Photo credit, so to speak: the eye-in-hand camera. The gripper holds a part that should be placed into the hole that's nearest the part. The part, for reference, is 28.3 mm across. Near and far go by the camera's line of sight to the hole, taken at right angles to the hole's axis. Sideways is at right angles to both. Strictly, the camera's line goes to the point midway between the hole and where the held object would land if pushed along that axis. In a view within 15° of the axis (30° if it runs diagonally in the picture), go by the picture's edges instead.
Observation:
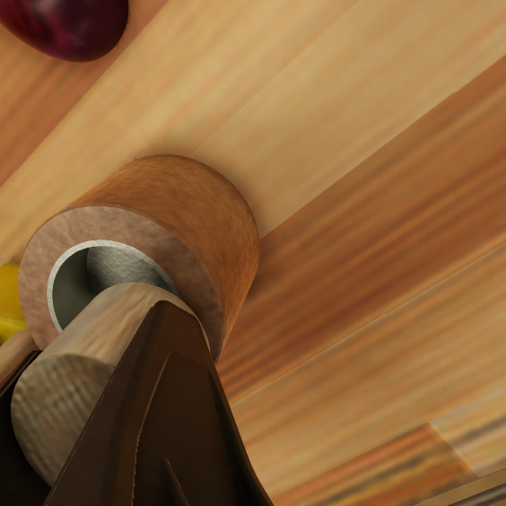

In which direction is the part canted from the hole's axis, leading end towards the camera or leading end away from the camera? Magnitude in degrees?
Away, 4°
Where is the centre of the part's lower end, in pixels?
(143, 345)
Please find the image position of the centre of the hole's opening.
(112, 310)
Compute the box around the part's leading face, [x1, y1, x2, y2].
[82, 281, 210, 407]
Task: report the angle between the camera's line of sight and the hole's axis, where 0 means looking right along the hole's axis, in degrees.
38°
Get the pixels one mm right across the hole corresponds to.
4.7
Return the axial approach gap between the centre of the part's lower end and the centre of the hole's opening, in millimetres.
3.2 mm
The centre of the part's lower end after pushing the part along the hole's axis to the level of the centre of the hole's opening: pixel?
(149, 337)
